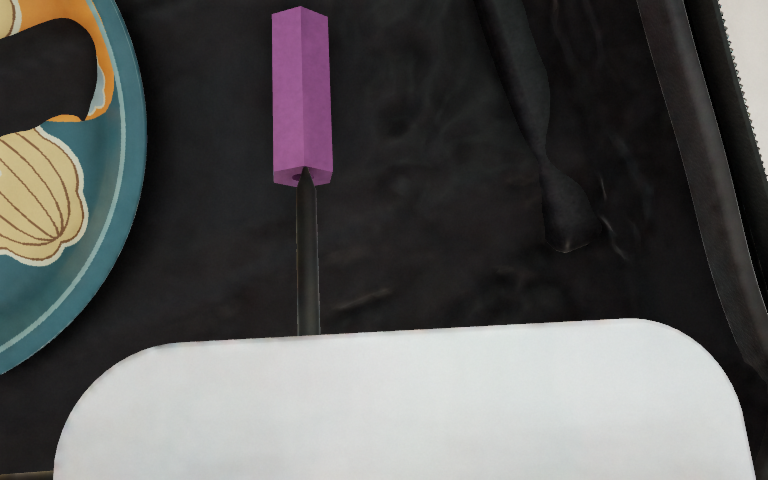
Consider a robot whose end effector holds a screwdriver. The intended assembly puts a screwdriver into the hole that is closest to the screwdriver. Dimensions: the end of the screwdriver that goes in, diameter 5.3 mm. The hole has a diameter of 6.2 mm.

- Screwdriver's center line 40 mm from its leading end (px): (308, 310)
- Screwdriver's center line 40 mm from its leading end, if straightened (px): (308, 317)
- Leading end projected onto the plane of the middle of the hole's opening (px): (305, 167)
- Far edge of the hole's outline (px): (302, 181)
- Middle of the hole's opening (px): (302, 177)
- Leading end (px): (305, 168)
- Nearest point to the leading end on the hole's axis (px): (302, 178)

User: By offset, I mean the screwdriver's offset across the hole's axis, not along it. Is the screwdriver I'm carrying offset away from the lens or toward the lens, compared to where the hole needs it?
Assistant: It's offset toward the lens.

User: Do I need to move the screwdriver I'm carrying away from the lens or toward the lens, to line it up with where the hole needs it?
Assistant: I need to move it away from the lens.
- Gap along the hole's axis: 0.3 mm

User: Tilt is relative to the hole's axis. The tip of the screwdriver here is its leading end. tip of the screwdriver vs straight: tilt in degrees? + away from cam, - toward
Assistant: +11°

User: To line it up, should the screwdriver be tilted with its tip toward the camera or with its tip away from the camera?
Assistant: Tilt it 11° with its tip toward the camera.
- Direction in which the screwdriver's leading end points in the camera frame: [-0.07, -0.91, 0.42]
